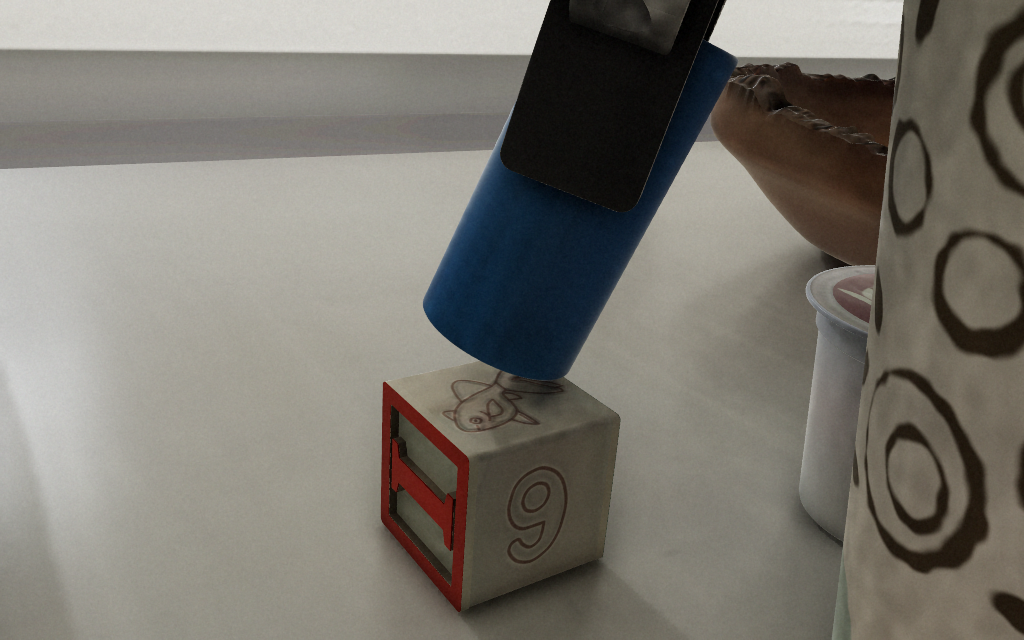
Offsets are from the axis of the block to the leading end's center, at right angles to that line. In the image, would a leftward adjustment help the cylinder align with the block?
No
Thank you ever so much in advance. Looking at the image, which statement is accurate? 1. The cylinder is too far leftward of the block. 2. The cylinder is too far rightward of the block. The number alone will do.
1
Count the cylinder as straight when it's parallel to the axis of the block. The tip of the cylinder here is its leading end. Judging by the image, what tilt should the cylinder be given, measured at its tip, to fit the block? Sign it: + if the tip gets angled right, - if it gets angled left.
22°
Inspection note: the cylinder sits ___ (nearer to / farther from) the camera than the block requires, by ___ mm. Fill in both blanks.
Farther from, 9.8 mm
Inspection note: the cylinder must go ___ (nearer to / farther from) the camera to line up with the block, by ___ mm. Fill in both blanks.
Nearer to, 9.8 mm
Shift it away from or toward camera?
Toward
